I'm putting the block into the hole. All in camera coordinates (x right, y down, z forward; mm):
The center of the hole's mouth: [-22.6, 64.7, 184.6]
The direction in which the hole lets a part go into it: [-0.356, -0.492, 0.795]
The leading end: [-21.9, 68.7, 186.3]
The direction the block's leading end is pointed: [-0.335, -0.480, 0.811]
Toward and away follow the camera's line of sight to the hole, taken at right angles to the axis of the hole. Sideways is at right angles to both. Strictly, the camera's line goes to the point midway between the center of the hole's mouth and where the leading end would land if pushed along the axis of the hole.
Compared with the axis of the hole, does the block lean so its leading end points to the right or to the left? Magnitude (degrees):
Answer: right, 1 degree

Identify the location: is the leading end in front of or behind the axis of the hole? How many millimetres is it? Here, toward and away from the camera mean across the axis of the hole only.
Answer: behind, 4.4 mm

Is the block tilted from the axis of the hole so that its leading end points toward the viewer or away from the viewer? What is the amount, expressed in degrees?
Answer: away, 1 degree
